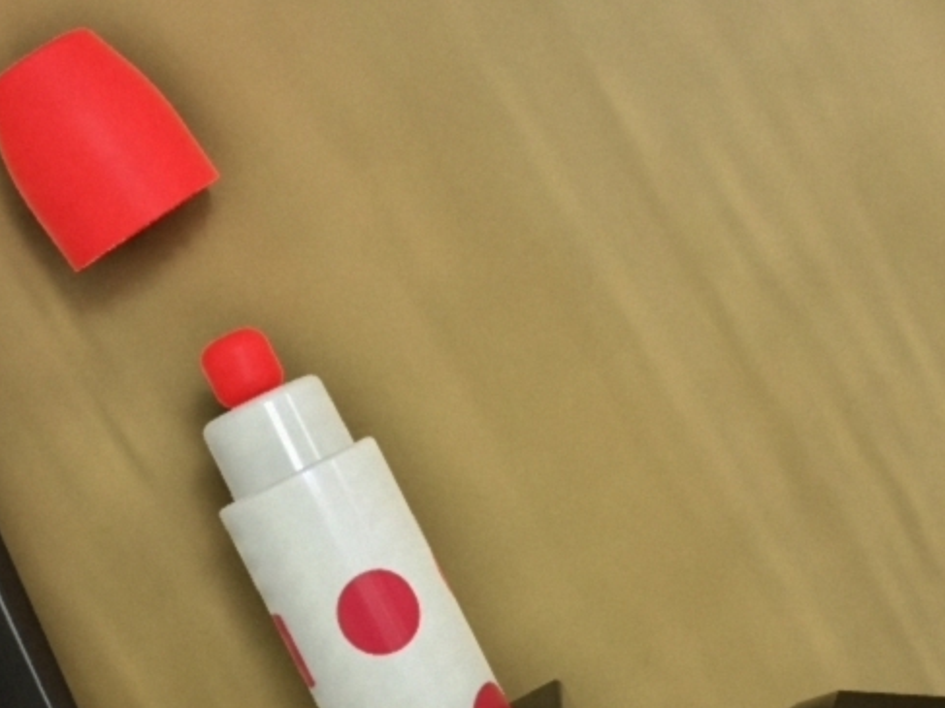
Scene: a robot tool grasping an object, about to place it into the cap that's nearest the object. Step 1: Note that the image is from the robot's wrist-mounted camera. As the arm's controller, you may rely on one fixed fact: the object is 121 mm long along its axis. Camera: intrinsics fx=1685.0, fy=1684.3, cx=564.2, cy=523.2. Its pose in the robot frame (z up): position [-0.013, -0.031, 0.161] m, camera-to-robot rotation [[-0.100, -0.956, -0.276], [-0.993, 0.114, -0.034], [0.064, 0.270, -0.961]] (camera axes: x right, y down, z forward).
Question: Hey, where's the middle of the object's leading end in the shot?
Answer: (225, 336)
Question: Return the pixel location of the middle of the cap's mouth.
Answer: (148, 223)
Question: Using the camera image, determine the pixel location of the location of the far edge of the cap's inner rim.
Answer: (148, 224)
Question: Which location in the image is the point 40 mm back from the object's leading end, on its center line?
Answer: (409, 696)
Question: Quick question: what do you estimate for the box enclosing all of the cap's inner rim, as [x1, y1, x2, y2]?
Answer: [92, 187, 203, 260]
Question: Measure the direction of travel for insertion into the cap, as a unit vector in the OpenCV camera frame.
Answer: [-0.54, -0.80, -0.26]
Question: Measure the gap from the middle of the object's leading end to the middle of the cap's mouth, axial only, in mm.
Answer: 13.0 mm
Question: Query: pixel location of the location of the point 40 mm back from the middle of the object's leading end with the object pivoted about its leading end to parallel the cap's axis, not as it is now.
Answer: (450, 654)
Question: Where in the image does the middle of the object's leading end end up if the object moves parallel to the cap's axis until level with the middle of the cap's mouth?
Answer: (146, 223)
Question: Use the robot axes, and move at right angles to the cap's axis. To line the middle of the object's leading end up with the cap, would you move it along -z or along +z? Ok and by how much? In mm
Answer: -z, 8.4 mm
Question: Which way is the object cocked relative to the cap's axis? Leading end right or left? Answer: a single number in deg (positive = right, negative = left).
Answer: +8.2
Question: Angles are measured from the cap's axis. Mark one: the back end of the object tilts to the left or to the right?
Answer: left
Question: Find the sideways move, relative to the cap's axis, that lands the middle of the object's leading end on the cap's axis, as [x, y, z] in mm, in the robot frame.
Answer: [-0.7, 1.4, -8.4]
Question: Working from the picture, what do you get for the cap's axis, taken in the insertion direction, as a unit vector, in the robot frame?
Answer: [0.89, 0.45, 0.00]
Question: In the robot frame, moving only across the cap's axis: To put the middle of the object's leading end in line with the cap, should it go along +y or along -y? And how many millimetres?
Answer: +y, 1.4 mm
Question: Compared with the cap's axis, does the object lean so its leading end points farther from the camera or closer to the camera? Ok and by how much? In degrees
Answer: Farther, 9.7 degrees
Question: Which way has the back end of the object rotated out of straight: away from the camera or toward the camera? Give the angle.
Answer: Toward the camera, 9.7°
